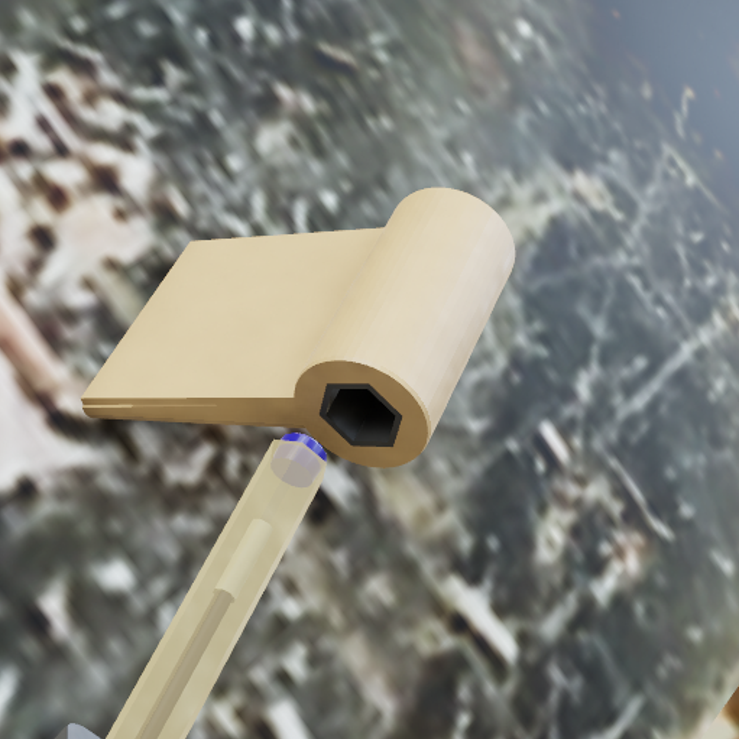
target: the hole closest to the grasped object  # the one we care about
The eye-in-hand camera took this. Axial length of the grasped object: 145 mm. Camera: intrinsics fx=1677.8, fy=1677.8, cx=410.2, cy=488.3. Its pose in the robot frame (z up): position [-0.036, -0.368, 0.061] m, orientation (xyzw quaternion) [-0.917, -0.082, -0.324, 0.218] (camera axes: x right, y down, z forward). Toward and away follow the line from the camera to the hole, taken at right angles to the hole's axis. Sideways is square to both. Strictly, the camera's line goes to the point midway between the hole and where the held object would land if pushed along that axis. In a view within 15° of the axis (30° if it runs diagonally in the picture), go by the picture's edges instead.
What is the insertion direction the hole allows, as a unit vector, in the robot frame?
[0.42, 0.91, 0.00]

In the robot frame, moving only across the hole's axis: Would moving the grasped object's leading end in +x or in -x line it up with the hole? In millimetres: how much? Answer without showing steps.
+x, 2.7 mm

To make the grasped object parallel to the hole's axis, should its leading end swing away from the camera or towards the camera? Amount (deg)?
Away, 8.1°

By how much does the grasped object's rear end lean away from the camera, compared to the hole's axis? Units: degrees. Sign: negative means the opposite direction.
8.1
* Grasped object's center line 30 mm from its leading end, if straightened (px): (200, 637)
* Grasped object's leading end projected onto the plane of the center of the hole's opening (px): (326, 408)
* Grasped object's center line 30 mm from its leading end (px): (191, 654)
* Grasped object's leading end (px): (305, 447)
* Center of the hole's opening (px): (360, 415)

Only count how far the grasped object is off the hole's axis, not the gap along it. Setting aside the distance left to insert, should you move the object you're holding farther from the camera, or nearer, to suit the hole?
Nearer

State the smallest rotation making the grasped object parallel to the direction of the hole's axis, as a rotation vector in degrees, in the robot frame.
[-7, 3, -3]
